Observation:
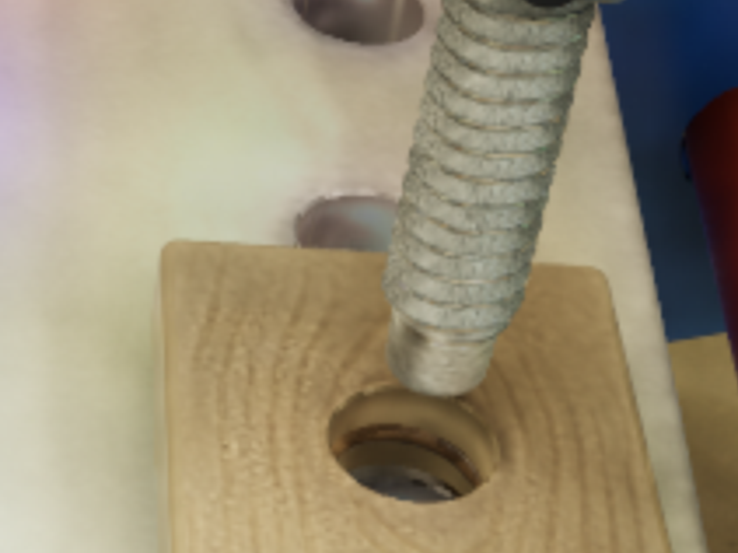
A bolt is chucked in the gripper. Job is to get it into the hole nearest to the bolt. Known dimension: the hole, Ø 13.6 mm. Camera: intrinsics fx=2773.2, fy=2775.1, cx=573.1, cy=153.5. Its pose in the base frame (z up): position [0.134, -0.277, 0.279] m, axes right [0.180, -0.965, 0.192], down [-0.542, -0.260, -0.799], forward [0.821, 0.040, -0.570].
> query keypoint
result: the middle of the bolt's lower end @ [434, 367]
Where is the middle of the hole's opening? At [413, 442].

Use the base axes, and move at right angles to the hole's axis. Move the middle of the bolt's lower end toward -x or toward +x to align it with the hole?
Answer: -x

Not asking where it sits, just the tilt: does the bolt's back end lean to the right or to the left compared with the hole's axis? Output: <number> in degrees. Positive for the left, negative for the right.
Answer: -1

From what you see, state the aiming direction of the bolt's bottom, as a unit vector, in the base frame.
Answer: [-0.02, 0.01, -1.00]

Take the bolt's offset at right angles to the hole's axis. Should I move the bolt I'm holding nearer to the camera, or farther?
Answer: I should move it nearer.

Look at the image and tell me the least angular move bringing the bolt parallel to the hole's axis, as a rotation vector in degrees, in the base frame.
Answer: [-1, -1, 0]
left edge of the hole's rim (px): [330, 424]
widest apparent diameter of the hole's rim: 167 px
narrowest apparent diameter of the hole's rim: 110 px
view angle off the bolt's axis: 51°
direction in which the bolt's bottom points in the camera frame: [-0.20, 0.81, 0.55]
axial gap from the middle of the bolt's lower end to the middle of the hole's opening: 4.4 mm
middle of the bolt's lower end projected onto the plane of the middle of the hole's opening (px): [425, 407]
